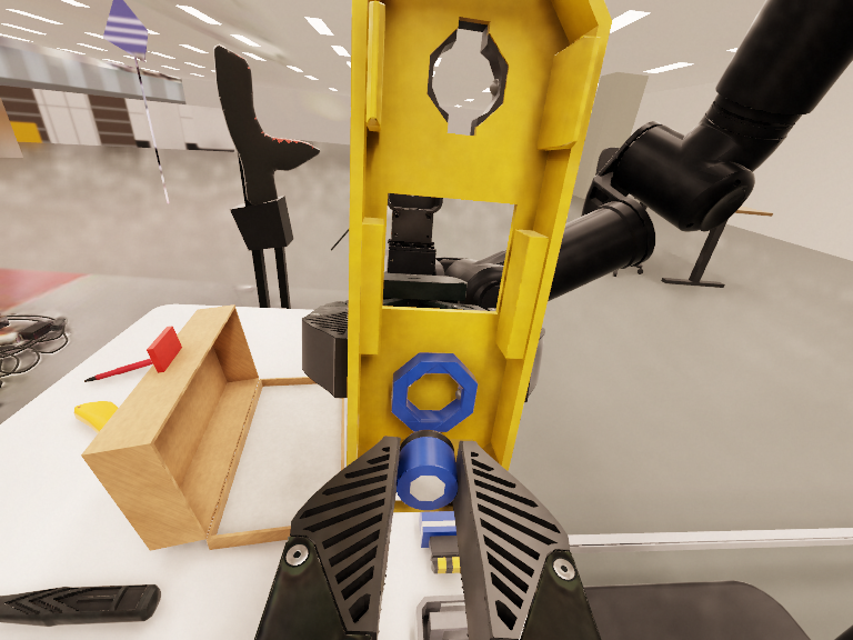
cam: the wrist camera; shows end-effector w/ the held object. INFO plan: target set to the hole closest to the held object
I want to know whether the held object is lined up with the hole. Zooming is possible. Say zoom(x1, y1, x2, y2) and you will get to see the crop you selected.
zoom(330, 350, 530, 550)
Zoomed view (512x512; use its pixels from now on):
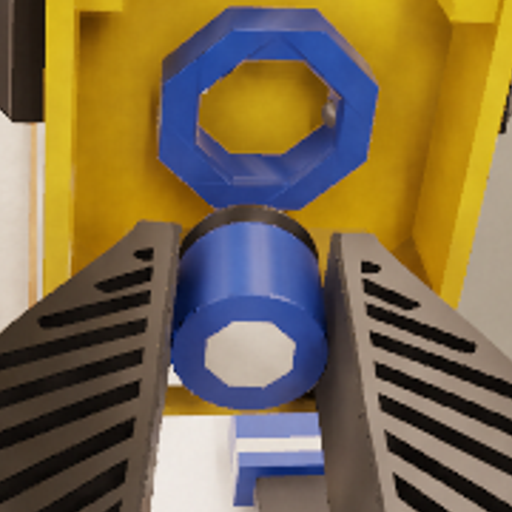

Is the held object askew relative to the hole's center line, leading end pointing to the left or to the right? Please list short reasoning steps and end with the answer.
Leading end at x=247, y=252
10 mm back along its center line: x=248, y=301
If it were straight, that would be at x=255, y=300
The difference has a component of 6.7 px to the left
At about 6.84 px/mm, that's 6.7 / 6.84 = 1.0 mm
Its back end leans asin(1.0 / 10) = 6° that way, so its leading end points to the right
Final answer: Right

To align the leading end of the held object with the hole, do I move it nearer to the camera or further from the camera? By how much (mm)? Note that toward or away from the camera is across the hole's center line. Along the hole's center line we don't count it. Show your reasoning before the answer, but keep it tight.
Leading end at x=247, y=252, hole at x=267, y=125
Gap along the axis ≈ 15.7 mm
Pushed straight in, it lands at x=237, y=187
Its miss has a component of 55.4 px further from the camera
Scale that way ≈ 4.83 px/mm
Offset = 55.4 / 4.83 = 11.5 mm
Final answer: 11.5 mm nearer

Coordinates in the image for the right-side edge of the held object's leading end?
x=313, y=243

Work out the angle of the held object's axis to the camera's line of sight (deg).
43

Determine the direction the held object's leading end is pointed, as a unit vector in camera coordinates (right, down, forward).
[-0.02, -0.39, 0.92]

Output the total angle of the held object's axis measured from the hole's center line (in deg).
6
